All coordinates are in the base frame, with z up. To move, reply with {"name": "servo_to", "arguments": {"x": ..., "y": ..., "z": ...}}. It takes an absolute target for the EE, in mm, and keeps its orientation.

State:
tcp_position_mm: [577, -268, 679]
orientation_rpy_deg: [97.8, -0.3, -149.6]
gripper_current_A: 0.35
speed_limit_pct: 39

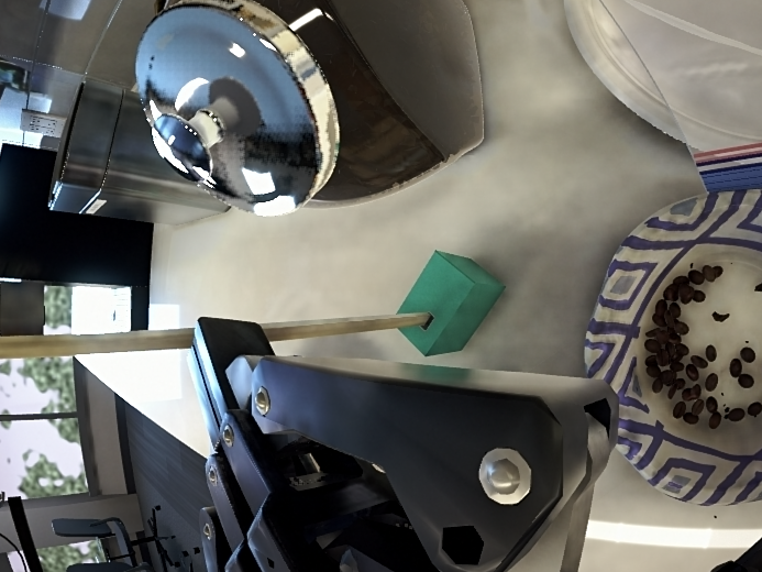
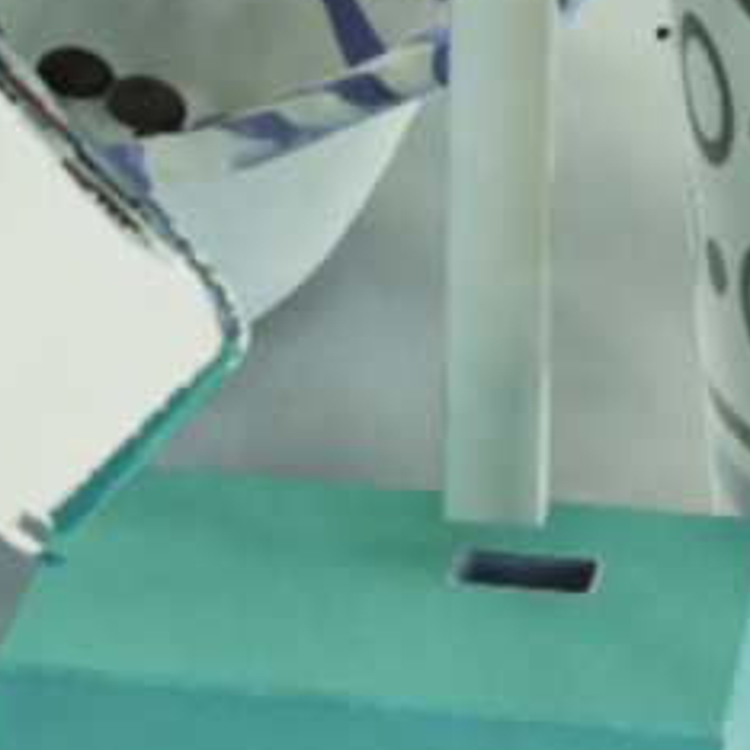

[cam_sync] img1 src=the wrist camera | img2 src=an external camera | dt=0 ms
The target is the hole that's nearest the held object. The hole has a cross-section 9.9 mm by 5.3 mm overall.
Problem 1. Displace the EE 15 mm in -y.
{"name": "servo_to", "arguments": {"x": 577, "y": -283, "z": 679}}

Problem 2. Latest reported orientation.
[97.8, -0.3, -149.6]

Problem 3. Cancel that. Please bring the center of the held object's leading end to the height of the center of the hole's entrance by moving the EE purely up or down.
{"name": "servo_to", "arguments": {"x": 577, "y": -268, "z": 675}}
